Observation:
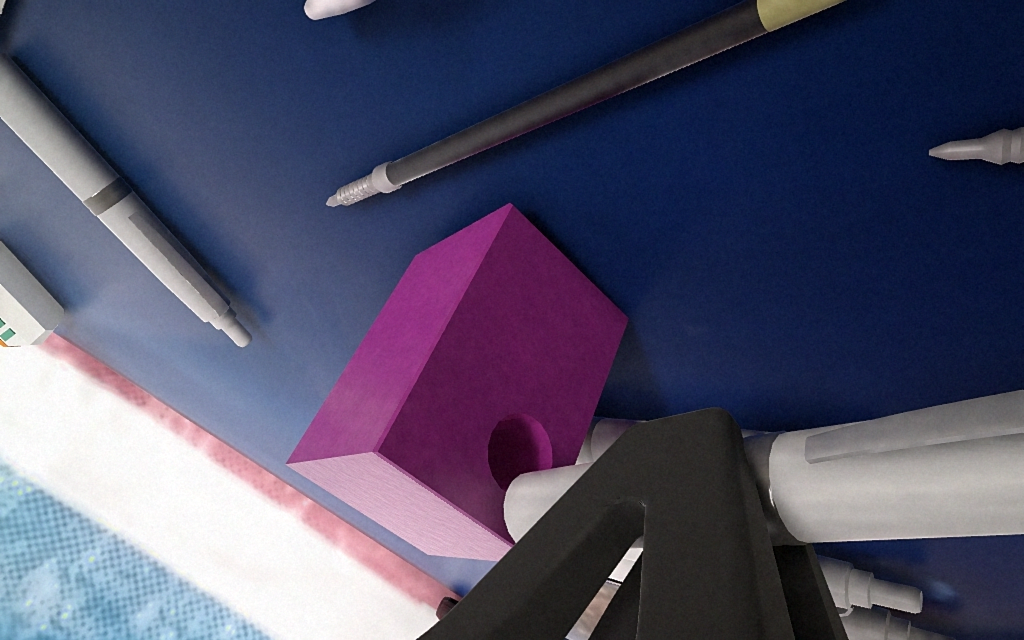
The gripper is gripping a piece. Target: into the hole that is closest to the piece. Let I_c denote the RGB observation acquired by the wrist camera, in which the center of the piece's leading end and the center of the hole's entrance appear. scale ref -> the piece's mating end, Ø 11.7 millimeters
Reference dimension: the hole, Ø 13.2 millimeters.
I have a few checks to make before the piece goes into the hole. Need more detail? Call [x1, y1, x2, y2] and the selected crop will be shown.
[300, 250, 690, 640]
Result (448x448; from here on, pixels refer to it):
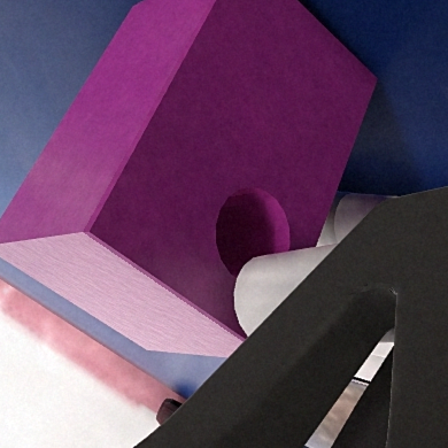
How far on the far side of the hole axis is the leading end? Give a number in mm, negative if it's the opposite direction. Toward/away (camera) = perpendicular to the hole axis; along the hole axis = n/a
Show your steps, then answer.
Leading end at (266, 299), hole at (254, 235)
Gap along the axis ≈ 2.2 mm
Pushed straight in, it lands at (255, 299)
Its miss has a component of 1.5 px toward the camera
Scale that way ≈ 5.72 px/mm
Offset = 1.5 / 5.72 = 0.3 mm
Answer: -0.3
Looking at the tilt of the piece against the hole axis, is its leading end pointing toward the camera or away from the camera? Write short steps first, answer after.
If it were straight, the piece would be seen about 40° from end-on
It's seen about 43° from end-on
Its back end leans 43 - 40 = 3° away from the camera, so its leading end points toward the camera
Answer: Toward
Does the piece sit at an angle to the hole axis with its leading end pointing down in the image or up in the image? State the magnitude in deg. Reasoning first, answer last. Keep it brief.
Leading end at (266, 299)
10 mm back along its center line: (322, 294)
If it were straight, that would be at (319, 299)
The difference has a component of 5.2 px up in the image
At about 8.51 px/mm, that's 5.2 / 8.51 = 0.6 mm
Its back end leans asin(0.6 / 10) = 3° that way, so its leading end points down in the image
Answer: Down, 3°
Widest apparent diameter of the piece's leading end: 90 px
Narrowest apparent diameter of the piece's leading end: 63 px
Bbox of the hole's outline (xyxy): [215, 186, 289, 285]
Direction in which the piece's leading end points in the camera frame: [-0.66, 0.27, 0.70]
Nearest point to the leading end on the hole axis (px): (264, 234)
